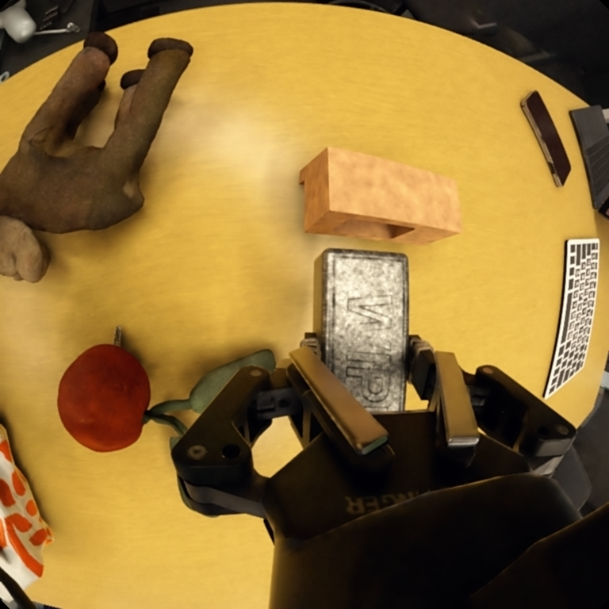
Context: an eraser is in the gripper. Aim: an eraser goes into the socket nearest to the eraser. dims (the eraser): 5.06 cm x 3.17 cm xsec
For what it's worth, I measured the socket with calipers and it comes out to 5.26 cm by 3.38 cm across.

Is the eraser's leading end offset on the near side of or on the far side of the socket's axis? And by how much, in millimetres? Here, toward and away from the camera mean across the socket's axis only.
Hard to tell from this view: somewhere between 37.0 mm to the near side and 26.0 mm to the near side. I'd look again from closer, or from another side.
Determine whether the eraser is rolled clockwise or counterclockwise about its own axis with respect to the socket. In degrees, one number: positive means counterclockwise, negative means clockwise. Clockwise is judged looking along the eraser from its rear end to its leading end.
+8
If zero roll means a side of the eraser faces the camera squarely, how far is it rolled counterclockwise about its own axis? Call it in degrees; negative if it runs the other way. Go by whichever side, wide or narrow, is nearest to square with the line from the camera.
-19
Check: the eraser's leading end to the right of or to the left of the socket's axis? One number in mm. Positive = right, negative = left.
-9.1
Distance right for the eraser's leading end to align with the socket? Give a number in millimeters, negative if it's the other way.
+9.1
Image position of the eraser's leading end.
[359, 254]
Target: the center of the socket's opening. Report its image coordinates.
[373, 229]
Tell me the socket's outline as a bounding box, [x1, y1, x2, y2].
[329, 218, 417, 239]
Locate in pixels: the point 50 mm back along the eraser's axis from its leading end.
[359, 340]
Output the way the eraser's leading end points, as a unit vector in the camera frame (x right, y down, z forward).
[0.01, -1.00, 0.04]
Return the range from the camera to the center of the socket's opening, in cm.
20.7 cm
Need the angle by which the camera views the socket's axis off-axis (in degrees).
74 deg
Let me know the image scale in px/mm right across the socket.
1.4
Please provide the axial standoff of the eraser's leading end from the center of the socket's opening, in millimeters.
23.5 mm
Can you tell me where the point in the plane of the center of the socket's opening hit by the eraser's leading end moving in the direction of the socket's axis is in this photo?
[358, 216]
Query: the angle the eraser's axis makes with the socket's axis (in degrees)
1 deg
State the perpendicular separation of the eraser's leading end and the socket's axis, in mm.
31.7 mm
